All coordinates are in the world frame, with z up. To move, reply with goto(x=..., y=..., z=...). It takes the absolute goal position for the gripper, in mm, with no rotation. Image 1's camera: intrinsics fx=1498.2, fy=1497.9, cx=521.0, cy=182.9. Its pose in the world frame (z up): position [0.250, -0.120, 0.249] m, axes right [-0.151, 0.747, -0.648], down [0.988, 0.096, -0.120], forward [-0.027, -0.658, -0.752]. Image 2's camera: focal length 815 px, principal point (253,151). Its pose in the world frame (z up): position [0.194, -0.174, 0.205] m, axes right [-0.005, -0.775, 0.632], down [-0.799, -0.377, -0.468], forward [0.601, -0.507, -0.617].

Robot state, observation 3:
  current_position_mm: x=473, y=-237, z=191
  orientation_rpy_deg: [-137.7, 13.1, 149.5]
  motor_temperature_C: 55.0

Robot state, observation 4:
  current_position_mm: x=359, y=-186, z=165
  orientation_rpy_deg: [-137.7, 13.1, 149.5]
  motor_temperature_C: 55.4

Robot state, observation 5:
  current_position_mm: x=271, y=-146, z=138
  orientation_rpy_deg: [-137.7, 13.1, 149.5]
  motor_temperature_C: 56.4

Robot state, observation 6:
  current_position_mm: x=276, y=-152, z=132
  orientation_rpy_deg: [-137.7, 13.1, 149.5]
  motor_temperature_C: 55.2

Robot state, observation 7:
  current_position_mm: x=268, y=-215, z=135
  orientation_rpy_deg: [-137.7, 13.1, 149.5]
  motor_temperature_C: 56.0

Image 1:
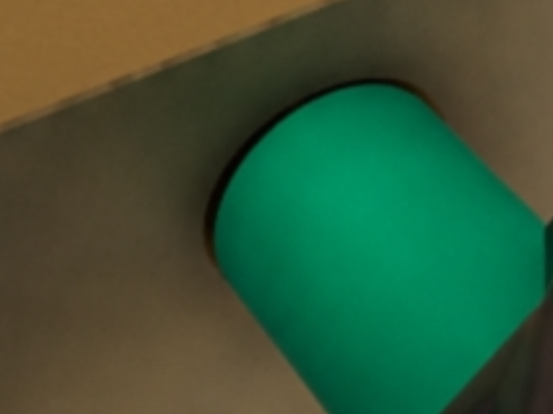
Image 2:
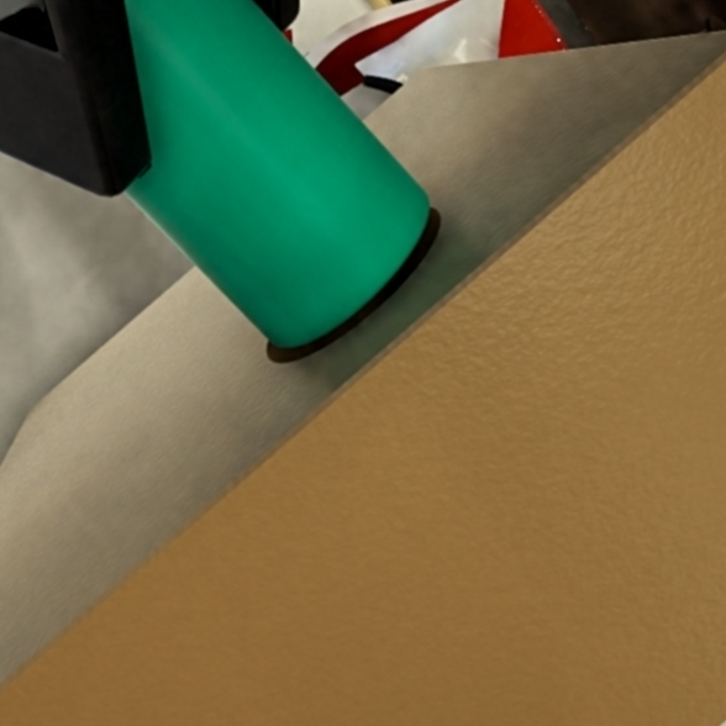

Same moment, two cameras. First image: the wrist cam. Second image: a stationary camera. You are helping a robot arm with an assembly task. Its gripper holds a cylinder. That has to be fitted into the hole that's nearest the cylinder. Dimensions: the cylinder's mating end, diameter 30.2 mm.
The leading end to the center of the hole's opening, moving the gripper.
goto(x=267, y=-217, z=133)

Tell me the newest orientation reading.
[-137.7, 13.1, 149.5]

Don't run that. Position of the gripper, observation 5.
x=271, y=-146, z=138
